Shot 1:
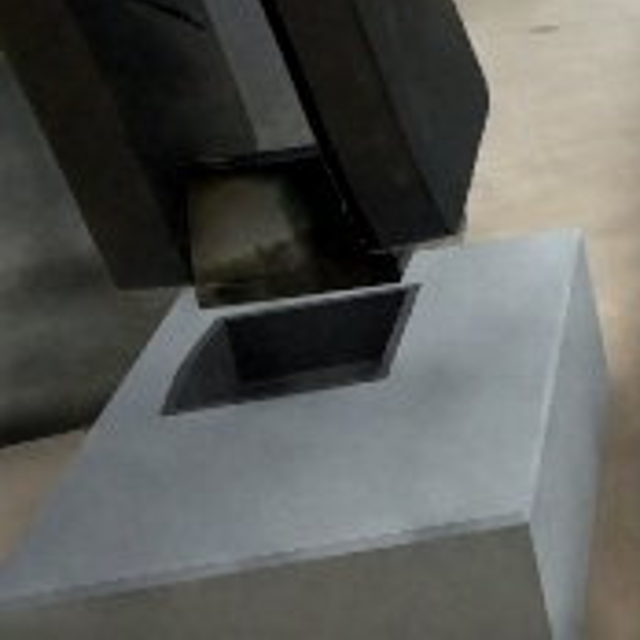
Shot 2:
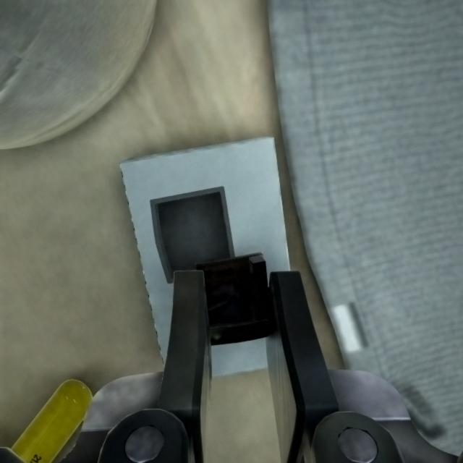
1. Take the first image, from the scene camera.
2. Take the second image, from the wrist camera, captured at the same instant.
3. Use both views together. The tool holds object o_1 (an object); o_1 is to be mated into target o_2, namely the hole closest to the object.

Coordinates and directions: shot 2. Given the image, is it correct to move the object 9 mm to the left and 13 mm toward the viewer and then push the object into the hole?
Yes. It's already straight, so go ahead.
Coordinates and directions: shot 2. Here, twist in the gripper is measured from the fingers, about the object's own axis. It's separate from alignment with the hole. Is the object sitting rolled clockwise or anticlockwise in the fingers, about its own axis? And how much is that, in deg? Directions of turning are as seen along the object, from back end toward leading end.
6° anticlockwise
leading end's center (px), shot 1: (321, 256)
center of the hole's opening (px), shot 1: (292, 346)
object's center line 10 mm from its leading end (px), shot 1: (298, 146)
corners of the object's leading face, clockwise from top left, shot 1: (249, 230), (440, 205), (401, 284), (188, 313)
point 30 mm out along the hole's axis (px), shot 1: (219, 40)
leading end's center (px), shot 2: (232, 295)
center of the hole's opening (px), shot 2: (193, 236)
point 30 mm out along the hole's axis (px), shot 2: (191, 272)
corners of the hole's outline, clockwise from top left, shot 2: (151, 202), (220, 191), (232, 268), (167, 279)
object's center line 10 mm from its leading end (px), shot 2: (236, 311)
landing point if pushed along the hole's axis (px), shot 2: (228, 277)
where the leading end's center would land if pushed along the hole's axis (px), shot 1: (352, 390)
